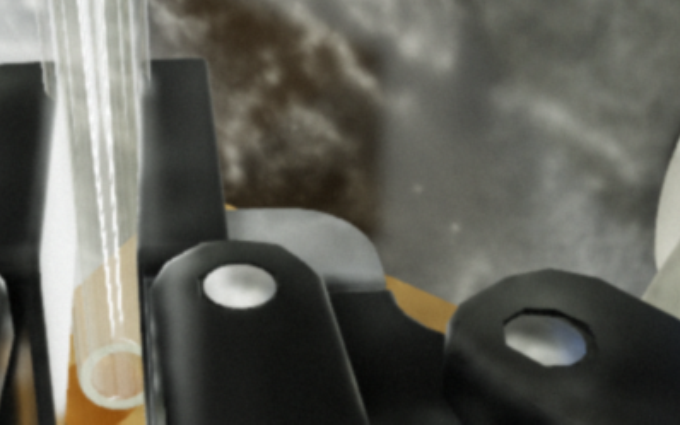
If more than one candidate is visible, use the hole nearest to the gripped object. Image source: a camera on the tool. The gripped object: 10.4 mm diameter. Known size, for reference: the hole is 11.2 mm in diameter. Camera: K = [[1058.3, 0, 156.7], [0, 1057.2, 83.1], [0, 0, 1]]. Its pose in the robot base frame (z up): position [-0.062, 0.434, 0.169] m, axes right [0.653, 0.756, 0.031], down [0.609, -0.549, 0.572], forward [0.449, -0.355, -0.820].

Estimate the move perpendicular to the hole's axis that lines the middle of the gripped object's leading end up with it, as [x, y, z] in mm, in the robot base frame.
[-1.8, -2.7, 0.2]
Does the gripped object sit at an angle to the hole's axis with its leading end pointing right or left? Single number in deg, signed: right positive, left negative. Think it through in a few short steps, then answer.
Leading end at (121, 376)
50 mm back along its center line: (93, 26)
If it were straight, that would be at (48, 31)
The difference has a component of 44.3 px right
At about 10.55 px/mm, that's 44.3 / 10.55 = 4.2 mm
Its tail end leans asin(4.2 / 50) = 5° that way, so its leading end points left
Answer: -5
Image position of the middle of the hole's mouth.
(97, 391)
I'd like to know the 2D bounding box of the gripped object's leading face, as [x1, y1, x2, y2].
[78, 343, 163, 411]
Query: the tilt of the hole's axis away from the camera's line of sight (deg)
40°
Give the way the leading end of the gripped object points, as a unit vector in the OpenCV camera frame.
[0.03, 0.82, 0.57]
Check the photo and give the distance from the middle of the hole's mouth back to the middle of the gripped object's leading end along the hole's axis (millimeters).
2.2 mm
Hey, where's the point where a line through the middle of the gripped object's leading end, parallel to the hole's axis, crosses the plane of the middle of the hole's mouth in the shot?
(123, 387)
